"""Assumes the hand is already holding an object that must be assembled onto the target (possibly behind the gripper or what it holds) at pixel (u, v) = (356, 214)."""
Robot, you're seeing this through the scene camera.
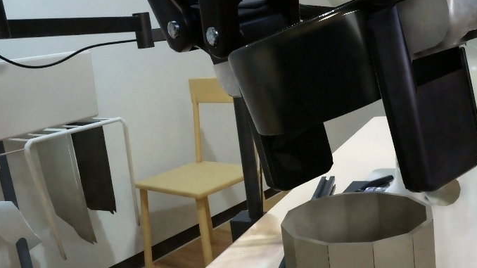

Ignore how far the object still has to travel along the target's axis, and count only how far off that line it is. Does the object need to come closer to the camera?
No.
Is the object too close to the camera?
Yes.
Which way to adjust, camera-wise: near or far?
Far.
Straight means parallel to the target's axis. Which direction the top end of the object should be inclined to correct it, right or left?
It should be inclined to the right.
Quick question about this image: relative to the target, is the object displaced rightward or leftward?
It's displaced leftward.
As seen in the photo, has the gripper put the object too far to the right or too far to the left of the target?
It has put it too far to the left.
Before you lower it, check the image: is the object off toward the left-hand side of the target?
Yes
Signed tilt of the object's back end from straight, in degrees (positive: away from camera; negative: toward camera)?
-3°
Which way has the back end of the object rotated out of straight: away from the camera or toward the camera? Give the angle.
Toward the camera, 3°
